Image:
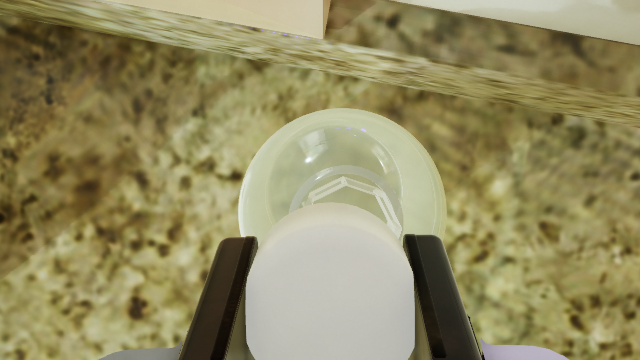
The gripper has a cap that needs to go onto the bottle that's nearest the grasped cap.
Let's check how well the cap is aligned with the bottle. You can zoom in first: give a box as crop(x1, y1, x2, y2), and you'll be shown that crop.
crop(220, 30, 550, 360)
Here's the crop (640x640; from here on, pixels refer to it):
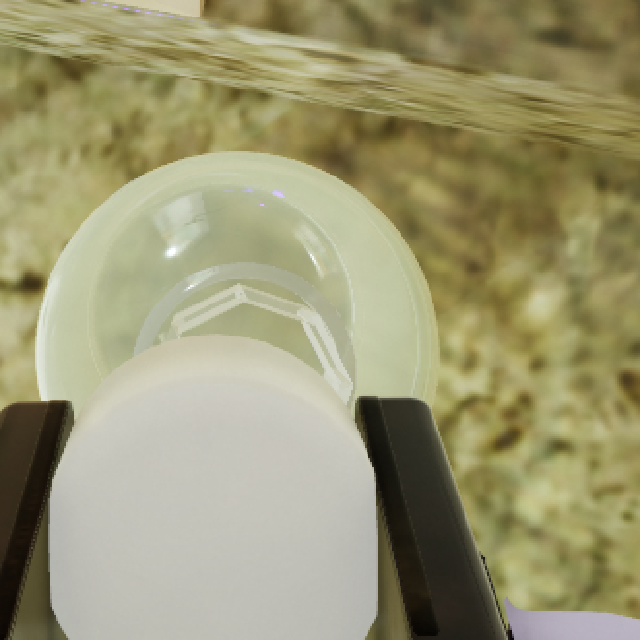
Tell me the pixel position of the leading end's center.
[214, 484]
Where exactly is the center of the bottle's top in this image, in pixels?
[249, 391]
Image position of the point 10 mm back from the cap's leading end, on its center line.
[215, 520]
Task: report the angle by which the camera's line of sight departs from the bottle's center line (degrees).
7.3
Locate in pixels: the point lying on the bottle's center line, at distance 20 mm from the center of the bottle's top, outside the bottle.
[258, 417]
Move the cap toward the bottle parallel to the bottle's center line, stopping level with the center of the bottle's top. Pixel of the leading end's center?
[211, 442]
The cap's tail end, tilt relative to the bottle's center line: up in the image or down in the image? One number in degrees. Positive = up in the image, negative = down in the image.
-5.5
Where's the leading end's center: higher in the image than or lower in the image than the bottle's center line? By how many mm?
5.6 mm lower
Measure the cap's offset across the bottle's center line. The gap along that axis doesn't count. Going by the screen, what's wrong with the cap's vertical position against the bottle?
It's low
